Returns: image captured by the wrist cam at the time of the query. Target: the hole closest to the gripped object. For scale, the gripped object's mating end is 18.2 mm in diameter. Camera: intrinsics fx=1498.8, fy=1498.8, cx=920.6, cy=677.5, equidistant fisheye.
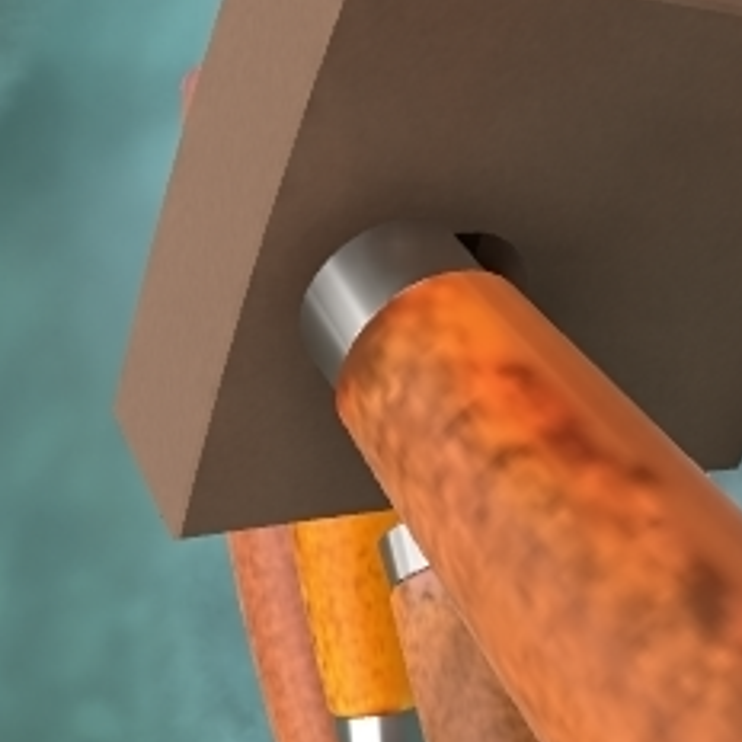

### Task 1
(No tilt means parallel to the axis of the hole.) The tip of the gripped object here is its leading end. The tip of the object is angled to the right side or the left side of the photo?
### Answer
It is angled to the left side.

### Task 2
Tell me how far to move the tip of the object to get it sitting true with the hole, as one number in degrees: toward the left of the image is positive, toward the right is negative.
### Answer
-3°

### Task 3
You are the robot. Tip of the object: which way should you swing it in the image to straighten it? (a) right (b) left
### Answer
a

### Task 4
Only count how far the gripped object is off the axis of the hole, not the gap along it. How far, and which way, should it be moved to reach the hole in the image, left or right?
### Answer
4 mm right

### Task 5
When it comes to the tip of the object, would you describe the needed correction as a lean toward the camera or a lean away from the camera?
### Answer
Away

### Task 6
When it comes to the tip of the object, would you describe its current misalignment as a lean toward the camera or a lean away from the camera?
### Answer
Toward

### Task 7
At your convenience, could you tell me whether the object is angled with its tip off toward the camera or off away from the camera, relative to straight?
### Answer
Toward

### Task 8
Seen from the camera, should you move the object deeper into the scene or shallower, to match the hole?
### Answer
Deeper
